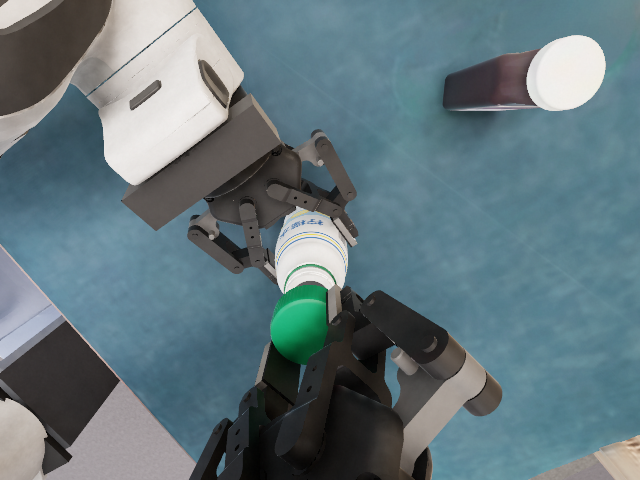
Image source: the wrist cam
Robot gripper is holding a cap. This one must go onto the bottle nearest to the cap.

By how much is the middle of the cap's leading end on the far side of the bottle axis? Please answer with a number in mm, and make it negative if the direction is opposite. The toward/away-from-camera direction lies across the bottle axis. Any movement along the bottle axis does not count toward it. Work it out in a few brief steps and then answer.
Leading end at (310, 317), bottle at (310, 298)
Gap along the axis ≈ 37.7 mm
Pushed straight on, it lands at (310, 289)
Its miss has a component of 8.8 px to the near side
Scale that way ≈ 1.35 px/mm
Offset = 8.8 / 1.35 = 6.5 mm
So: -6.5
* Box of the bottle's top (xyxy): [285, 275, 335, 321]
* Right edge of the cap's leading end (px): (346, 319)
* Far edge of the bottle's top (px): (309, 321)
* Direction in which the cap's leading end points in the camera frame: [0.03, -0.30, 0.95]
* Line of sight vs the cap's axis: 29°
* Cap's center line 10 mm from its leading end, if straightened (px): (309, 326)
